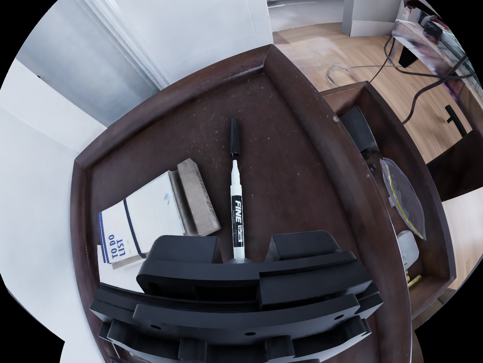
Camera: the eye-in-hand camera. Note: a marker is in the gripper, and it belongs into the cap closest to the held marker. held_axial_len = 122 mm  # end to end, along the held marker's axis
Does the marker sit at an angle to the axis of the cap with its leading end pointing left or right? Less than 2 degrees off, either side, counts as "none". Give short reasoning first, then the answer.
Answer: Leading end at [234, 156]
50 mm back along its center line: [236, 202]
If it were straight, that would be at [235, 203]
The difference has a component of 1.3 px right
At about 1.03 px/mm, that's 1.3 / 1.03 = 1.3 mm
Its back end leans asin(1.3 / 50) = 1° that way, so its leading end points left
Final answer: none
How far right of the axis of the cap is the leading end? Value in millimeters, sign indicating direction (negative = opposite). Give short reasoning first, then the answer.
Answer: Leading end at [234, 156], cap at [234, 155]
Gap along the axis ≈ 0.6 mm
Pushed straight in, it lands at [234, 155]
Its miss has a component of 0.1 px right
Scale that way ≈ 0.94 px/mm
Offset = 0.1 / 0.94 = 0.1 mm
Final answer: 0.1
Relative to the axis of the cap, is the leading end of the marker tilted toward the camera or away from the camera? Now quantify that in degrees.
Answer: away, 4 degrees
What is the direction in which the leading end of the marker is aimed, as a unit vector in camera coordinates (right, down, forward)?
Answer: [-0.05, -0.93, 0.35]
